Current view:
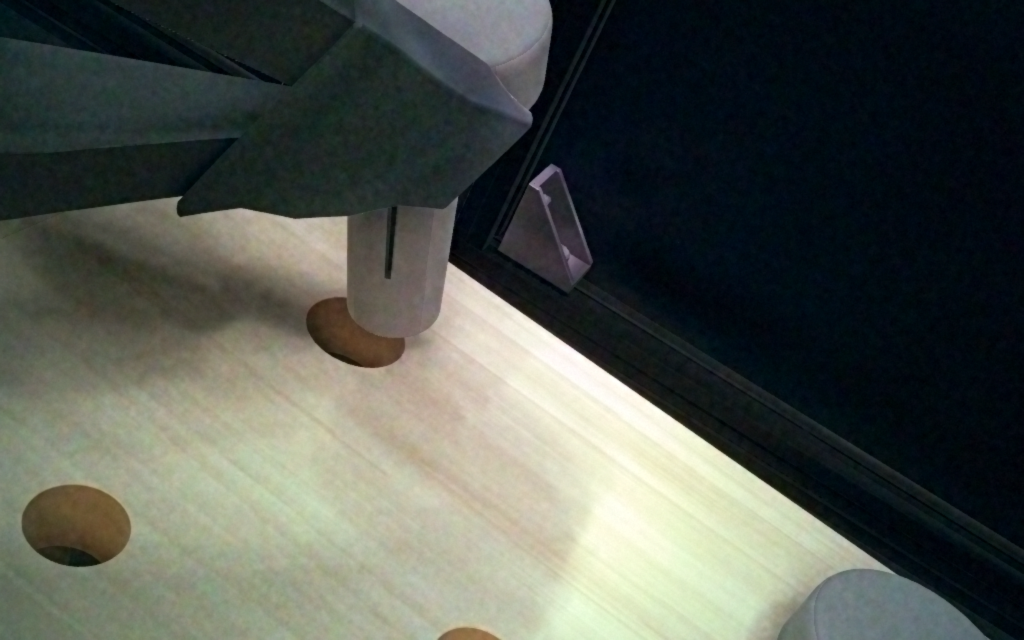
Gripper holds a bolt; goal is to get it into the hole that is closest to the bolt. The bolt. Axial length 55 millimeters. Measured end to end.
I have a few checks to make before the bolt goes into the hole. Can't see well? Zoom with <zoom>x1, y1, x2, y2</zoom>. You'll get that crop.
<zoom>250, 150, 540, 440</zoom>
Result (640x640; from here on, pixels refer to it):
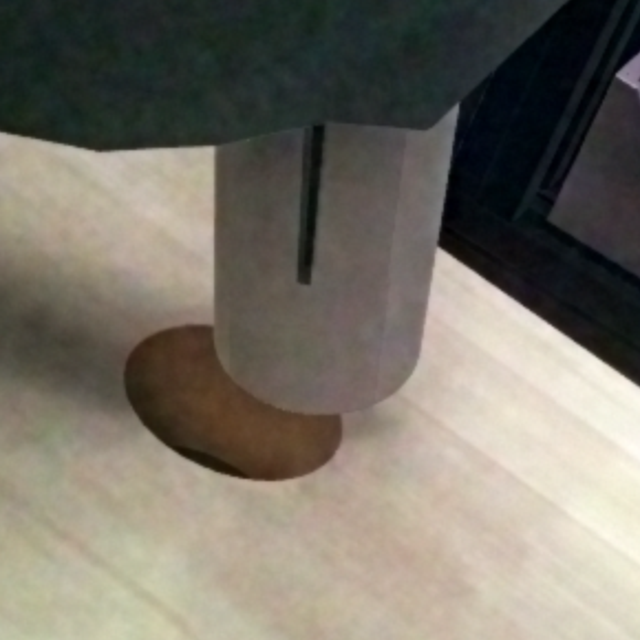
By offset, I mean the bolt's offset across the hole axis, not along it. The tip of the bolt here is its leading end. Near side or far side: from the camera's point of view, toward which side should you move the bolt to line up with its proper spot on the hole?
Near side
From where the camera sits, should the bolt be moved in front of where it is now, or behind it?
in front
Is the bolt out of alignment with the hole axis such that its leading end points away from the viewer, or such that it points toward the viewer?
Away
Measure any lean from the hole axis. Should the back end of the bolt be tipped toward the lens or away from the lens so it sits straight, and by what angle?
Away from the lens, 10.4°
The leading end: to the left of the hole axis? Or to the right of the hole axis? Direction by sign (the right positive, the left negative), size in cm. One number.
0.37
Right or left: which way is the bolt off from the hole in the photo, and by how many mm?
Right, 3.7 mm
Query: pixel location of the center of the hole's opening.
(234, 400)
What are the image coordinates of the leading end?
(317, 342)
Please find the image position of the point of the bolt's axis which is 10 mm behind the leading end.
(326, 238)
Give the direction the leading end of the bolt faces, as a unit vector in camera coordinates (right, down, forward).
[-0.12, 0.69, 0.71]
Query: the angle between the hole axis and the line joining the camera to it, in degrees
51.8°
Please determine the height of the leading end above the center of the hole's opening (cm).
0.66 cm
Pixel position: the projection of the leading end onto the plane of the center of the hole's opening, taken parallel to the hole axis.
(287, 411)
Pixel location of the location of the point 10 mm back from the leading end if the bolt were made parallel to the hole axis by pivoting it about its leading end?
(364, 232)
